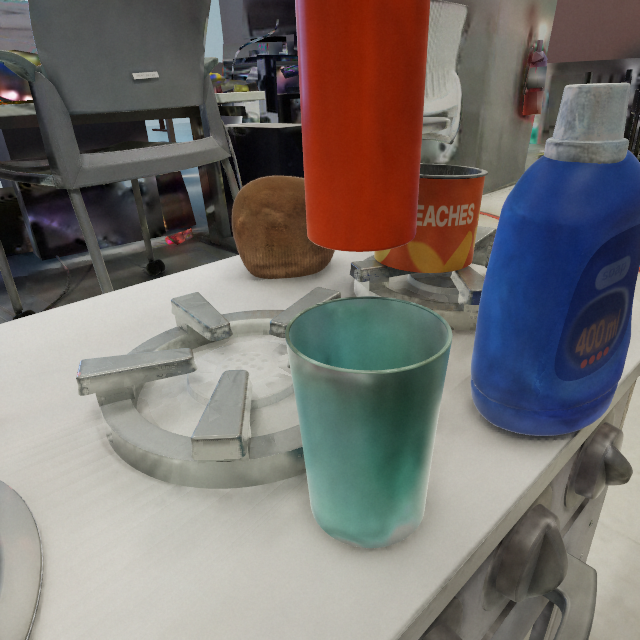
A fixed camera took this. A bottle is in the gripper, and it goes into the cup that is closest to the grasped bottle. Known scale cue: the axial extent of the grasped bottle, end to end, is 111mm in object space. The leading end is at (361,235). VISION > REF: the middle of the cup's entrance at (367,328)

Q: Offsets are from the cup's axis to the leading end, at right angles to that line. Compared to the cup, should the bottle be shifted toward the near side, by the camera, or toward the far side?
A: Toward the near side, 26.4 mm.
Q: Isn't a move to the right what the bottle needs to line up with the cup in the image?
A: Yes
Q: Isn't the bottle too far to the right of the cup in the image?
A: No
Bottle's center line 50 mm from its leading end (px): (361,54)
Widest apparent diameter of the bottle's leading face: 109 px
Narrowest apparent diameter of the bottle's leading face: 32 px
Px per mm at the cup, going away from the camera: 1.6
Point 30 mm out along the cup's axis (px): (367,224)
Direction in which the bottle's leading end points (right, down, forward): [0.03, 0.89, 0.45]
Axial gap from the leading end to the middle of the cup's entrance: 19.6 mm
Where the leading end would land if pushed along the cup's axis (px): (361,292)
